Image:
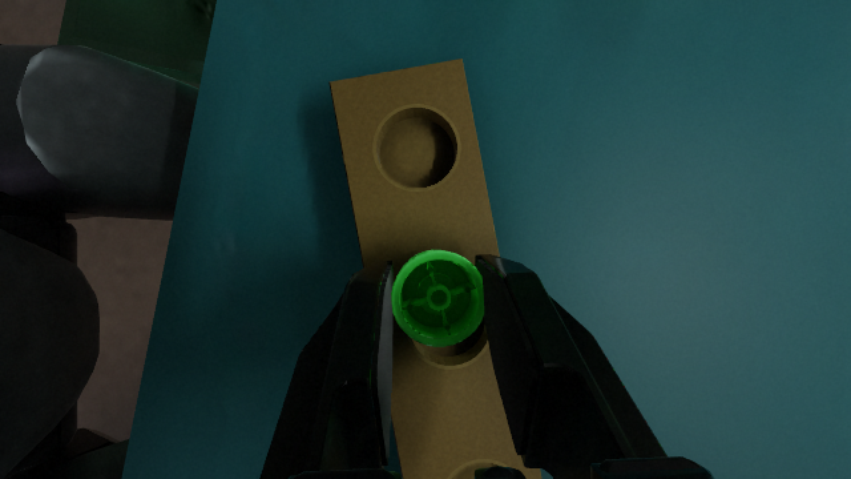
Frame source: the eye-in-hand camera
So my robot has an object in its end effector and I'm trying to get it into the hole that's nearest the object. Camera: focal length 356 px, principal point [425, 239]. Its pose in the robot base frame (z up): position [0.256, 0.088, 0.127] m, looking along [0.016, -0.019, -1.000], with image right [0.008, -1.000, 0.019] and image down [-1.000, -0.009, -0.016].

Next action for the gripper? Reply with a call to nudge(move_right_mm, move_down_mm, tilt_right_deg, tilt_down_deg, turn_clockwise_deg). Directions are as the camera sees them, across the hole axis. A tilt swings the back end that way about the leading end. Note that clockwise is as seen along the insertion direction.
nudge(4.9, 11.9, 0, 0, 0)

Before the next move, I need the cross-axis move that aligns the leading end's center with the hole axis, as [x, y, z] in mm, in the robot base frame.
[-11.8, -5.0, 0.0]

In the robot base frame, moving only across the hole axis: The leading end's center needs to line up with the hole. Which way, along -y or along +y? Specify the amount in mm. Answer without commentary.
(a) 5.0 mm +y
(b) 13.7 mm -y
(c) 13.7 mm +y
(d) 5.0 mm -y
d

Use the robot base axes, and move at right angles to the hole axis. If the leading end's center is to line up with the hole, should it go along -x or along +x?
-x

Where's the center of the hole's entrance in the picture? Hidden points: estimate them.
[450, 324]

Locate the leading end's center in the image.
[436, 291]

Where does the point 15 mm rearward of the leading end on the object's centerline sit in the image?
[439, 298]

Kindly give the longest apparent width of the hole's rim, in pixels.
82 px

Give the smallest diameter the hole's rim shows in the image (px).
81 px

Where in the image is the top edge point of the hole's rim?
[450, 283]

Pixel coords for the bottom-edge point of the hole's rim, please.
[450, 365]

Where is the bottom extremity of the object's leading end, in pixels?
[436, 332]

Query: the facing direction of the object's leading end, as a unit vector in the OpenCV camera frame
[-0.03, 0.01, 1.00]

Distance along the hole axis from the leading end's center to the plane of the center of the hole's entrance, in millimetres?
Unclear when looking along the axis: roughly 0 to 11 mm. A look from the side would help.

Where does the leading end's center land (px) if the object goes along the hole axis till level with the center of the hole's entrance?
[435, 289]
